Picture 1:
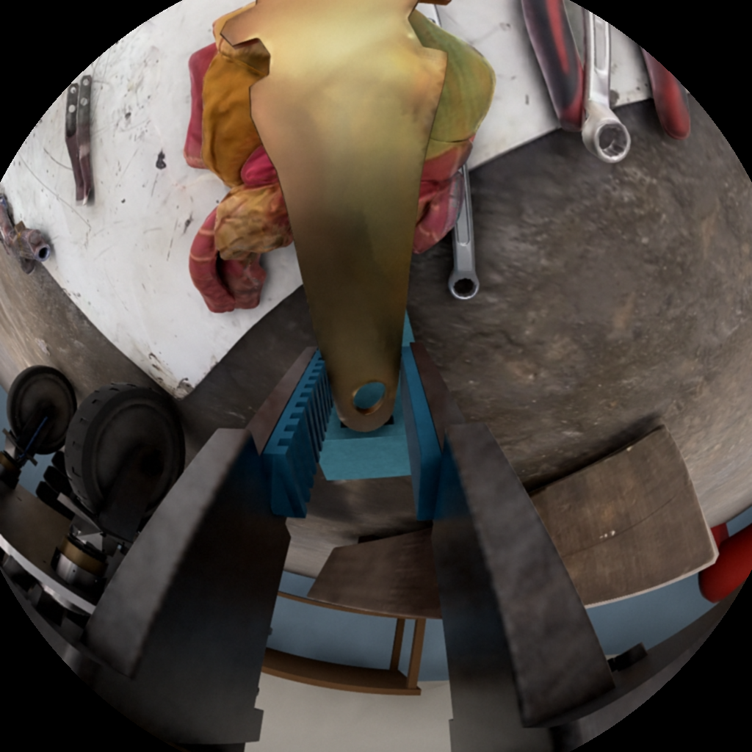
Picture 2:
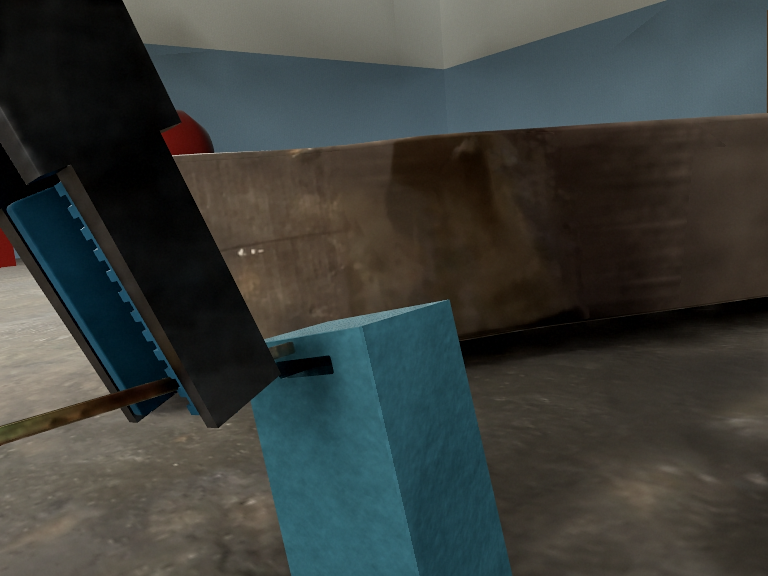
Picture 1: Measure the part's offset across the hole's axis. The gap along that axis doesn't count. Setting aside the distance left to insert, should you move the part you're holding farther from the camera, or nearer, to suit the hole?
Farther

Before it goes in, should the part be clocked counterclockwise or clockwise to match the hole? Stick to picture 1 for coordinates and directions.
clockwise

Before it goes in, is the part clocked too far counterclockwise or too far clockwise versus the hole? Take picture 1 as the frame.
counterclockwise
